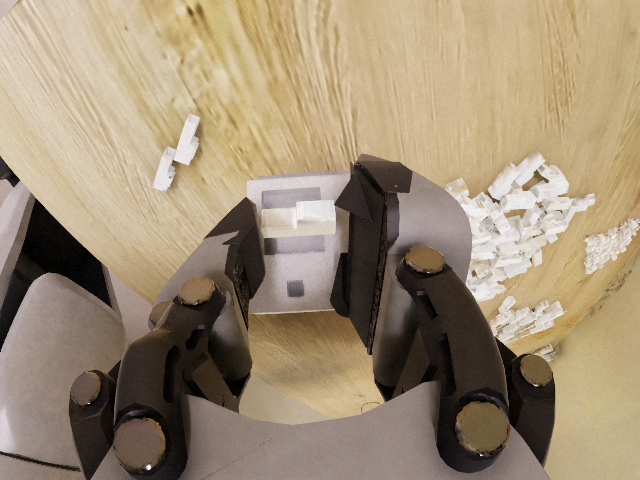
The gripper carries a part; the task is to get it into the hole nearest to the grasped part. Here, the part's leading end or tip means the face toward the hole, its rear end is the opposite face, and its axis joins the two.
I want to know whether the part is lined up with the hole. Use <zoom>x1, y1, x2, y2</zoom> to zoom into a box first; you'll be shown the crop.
<zoom>250, 170, 390, 310</zoom>
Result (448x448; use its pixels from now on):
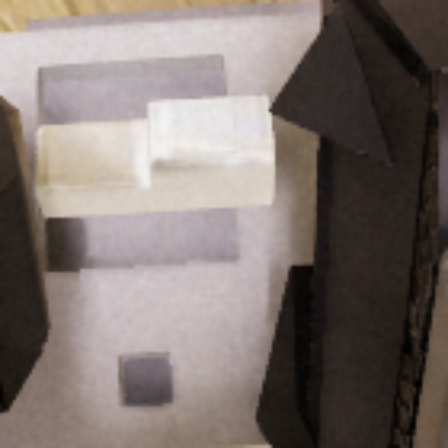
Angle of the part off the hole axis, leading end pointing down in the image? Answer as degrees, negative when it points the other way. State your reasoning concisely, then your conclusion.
Leading end at [156, 179]
10 mm back along its center line: [150, 127]
If it were straight, that would be at [151, 152]
The difference has a component of 26.3 px up in the image
At about 9.03 px/mm, that's 26.3 / 9.03 = 2.9 mm
Its rear end leans asin(2.9 / 10) = 17° that way, so its leading end points down in the image
Final answer: 17
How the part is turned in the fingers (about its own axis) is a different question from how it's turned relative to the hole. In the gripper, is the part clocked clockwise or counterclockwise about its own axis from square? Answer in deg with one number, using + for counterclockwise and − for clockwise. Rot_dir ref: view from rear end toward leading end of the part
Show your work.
Across its leading end, its midline runs from [44, 186] to [269, 173]
Square in the fingers, that would run from [44, 187] to [269, 173]
So it's rolled about 0°
Final answer: 0
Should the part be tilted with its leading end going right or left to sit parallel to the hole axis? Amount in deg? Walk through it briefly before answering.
Leading end at [156, 179]
10 mm back along its center line: [150, 127]
If it were straight, that would be at [151, 152]
The difference has a component of 1.8 px left
At about 9.51 px/mm, that's 1.8 / 9.51 = 0.2 mm
Its rear end leans asin(0.2 / 10) = 1° that way, so its leading end points right
Final answer: left, 1°
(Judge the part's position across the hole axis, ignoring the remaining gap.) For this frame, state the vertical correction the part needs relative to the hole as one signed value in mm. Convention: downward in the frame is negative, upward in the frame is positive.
-0.8 mm
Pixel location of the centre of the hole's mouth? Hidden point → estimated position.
[137, 230]
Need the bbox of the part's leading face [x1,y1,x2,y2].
[43, 141, 273, 220]
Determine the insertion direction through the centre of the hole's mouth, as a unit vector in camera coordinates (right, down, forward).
[-0.01, 0.24, 0.97]
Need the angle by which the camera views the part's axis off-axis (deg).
34°
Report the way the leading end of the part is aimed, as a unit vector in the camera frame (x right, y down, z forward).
[0.01, 0.51, 0.86]
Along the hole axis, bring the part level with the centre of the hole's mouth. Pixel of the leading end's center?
[165, 225]
